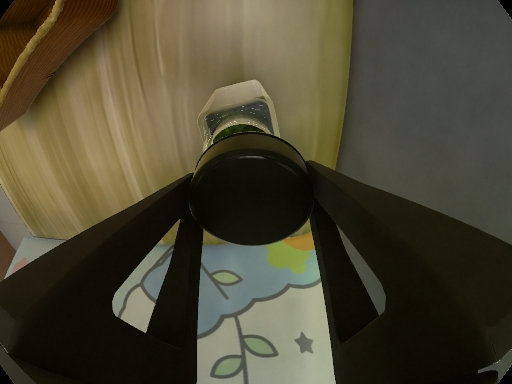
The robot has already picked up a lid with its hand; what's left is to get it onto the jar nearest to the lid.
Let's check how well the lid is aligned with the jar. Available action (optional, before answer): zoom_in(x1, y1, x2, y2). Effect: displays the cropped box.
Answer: zoom_in(190, 80, 400, 290)
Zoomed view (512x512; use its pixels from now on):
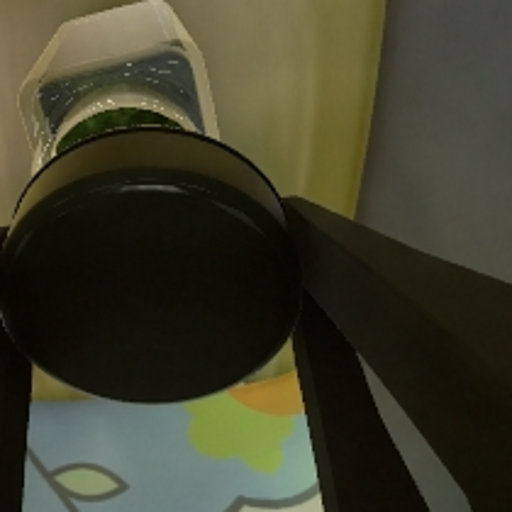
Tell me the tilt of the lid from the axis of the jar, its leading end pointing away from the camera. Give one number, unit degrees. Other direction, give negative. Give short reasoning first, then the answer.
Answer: Leading end at (150, 256)
10 mm back along its center line: (149, 299)
If it were straight, that would be at (153, 297)
The difference has a component of 2.0 px farther from the camera
At about 5.55 px/mm, that's 2.0 / 5.55 = 0.4 mm
Its rear end leans asin(0.4 / 10) = 2° that way, so its leading end points closer to the camera
So: -2
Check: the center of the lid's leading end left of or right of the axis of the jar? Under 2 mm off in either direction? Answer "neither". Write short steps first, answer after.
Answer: Leading end at (150, 256), jar at (126, 187)
Gap along the axis ≈ 23.1 mm
Pushed straight on, it lands at (145, 187)
Its miss has a component of 18.7 px right
Scale that way ≈ 5.23 px/mm
Offset = 18.7 / 5.23 = 3.6 mm
So: Right
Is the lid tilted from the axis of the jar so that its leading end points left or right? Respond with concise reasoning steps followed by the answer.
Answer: Leading end at (150, 256)
10 mm back along its center line: (149, 299)
If it were straight, that would be at (153, 297)
The difference has a component of 4.2 px left
At about 7.21 px/mm, that's 4.2 / 7.21 = 0.6 mm
Its rear end leans asin(0.6 / 10) = 3° that way, so its leading end points right
So: Right
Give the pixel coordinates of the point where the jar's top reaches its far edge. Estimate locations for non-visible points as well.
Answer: (130, 267)
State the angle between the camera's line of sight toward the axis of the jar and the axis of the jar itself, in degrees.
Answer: 27°
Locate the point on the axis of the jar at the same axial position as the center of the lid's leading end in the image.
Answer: (127, 257)
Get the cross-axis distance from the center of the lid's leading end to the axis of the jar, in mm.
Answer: 3.6 mm
